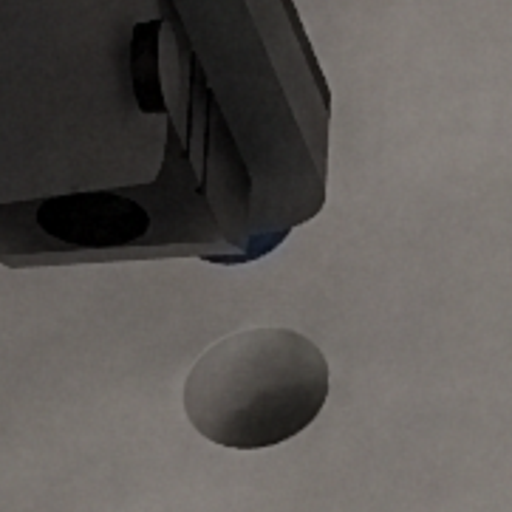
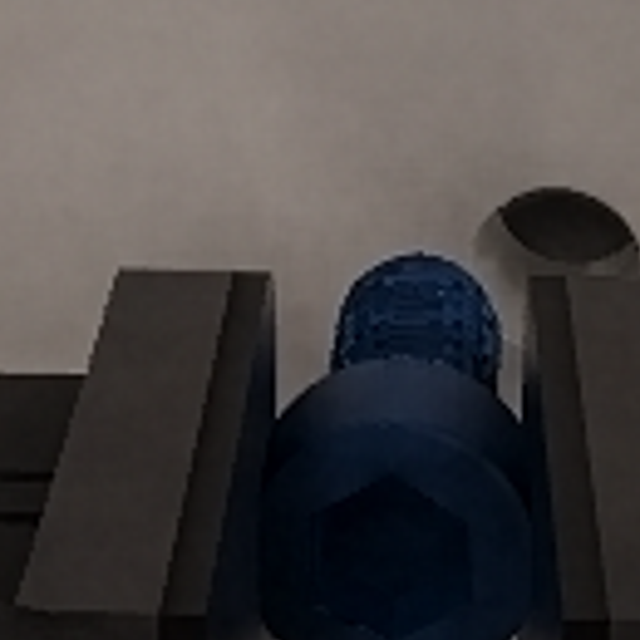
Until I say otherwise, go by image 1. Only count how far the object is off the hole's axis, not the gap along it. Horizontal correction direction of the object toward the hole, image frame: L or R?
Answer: L
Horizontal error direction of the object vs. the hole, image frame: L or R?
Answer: R
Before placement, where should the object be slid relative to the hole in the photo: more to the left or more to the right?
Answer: It should be slid more to the left.
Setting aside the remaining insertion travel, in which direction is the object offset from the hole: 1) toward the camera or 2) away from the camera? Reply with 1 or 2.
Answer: 2
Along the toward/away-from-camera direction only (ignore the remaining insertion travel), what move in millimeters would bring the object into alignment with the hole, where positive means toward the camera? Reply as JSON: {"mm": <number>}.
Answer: {"mm": 6}
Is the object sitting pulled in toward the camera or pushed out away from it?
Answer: Pushed out away from the camera, 6 mm.
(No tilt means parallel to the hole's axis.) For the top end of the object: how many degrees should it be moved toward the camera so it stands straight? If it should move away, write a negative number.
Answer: -4°
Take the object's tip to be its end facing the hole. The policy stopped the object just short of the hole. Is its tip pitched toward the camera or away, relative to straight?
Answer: Its tip is pitched away from the camera.
